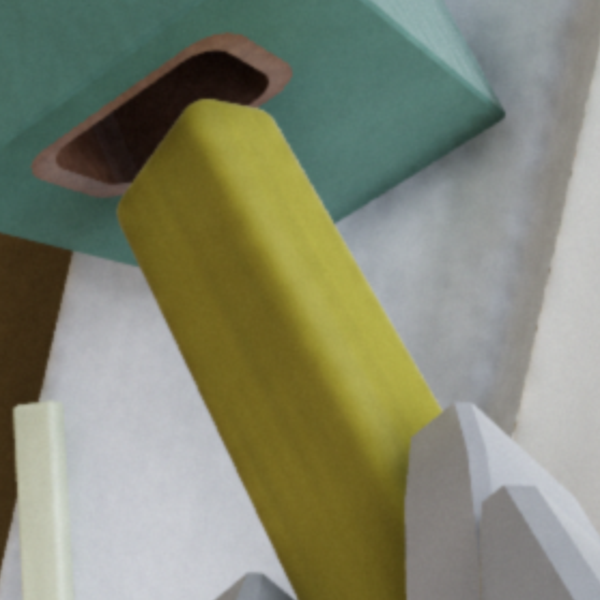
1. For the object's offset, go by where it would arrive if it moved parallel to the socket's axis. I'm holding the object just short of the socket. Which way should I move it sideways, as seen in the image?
Left.
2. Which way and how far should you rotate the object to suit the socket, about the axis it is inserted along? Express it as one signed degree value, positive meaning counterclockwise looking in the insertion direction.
-19°
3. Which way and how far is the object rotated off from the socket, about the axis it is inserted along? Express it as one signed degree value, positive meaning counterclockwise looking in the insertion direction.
+19°
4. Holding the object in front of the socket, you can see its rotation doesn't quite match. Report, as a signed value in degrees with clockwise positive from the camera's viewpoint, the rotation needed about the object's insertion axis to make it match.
+19 degrees
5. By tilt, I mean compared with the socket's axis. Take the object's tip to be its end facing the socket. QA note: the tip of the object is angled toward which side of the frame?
Left
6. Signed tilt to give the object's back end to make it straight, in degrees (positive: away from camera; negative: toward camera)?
+11°
